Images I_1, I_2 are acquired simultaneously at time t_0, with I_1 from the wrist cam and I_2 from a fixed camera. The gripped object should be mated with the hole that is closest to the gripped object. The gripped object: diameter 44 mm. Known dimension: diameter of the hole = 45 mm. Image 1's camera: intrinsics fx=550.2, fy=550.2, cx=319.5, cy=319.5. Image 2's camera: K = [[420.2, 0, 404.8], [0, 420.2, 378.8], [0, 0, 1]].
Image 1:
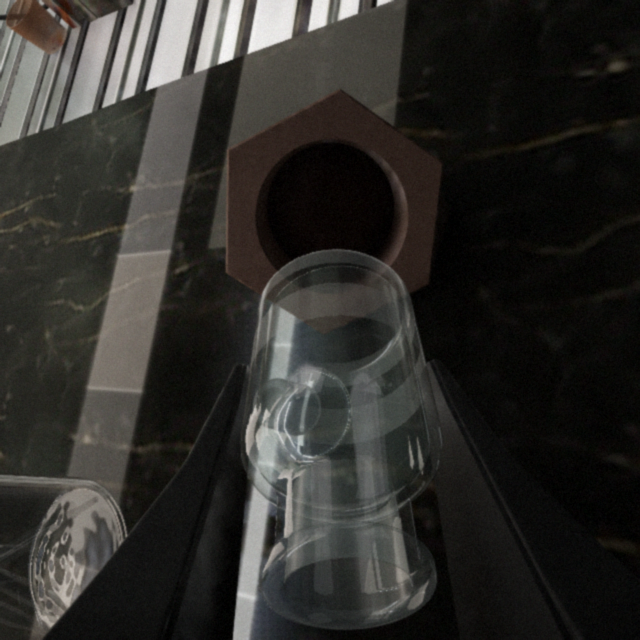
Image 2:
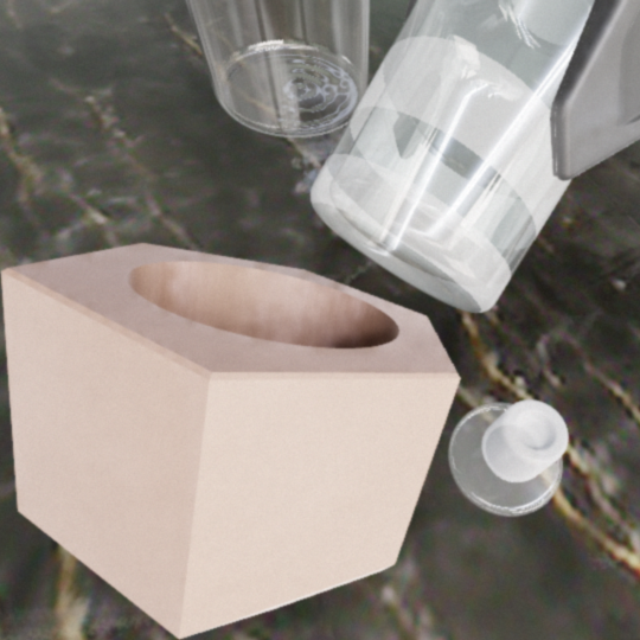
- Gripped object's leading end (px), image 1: [334, 310]
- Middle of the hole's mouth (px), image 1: [331, 219]
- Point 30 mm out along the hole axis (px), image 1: [333, 232]
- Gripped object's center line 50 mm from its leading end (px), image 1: [341, 448]
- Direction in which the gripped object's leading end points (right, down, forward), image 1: [-0.01, -0.62, 0.79]
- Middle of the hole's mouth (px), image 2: [278, 298]
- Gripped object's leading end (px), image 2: [396, 264]
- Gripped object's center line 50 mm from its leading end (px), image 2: [524, 50]
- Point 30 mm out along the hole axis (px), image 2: [310, 110]
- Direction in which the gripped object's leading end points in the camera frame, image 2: [-0.52, 0.85, 0.07]
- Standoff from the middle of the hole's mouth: 9.7 mm
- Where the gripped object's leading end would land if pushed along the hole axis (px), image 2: [385, 308]
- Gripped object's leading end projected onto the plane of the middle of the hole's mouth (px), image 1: [334, 302]
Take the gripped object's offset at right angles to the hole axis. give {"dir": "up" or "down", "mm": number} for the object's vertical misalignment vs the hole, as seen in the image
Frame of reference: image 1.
{"dir": "down", "mm": 25.1}
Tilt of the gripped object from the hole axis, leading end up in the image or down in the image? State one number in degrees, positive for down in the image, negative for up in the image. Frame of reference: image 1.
-22
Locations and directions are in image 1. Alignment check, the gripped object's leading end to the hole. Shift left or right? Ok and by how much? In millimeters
Left, 0.9 mm
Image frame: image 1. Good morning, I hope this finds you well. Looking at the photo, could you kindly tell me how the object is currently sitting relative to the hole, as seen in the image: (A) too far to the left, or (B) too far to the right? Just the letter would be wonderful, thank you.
B
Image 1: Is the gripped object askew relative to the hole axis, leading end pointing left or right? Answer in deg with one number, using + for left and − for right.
1
